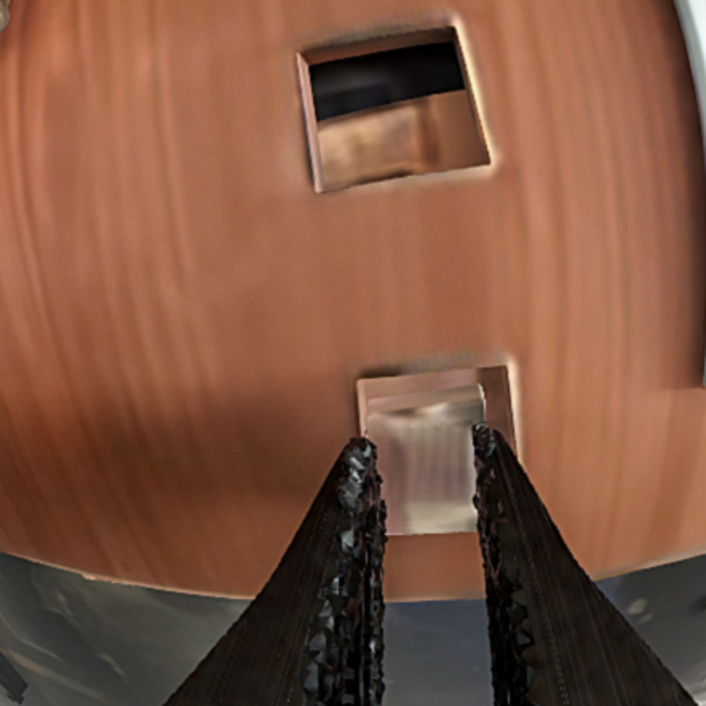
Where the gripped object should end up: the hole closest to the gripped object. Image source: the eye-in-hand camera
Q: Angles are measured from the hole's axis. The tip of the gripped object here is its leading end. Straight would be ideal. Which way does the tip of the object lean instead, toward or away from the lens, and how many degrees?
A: Toward the lens, 8.4°
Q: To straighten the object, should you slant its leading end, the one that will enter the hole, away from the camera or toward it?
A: away
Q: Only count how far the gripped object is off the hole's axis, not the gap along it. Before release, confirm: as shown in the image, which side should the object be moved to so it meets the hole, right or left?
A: Right
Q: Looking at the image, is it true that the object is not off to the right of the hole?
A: Yes
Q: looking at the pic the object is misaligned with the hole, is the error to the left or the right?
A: to the left
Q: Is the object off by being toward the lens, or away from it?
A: Toward the lens, 1.0 mm.
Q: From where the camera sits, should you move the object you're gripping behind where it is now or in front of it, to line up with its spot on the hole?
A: Behind
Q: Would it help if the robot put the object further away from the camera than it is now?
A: Yes
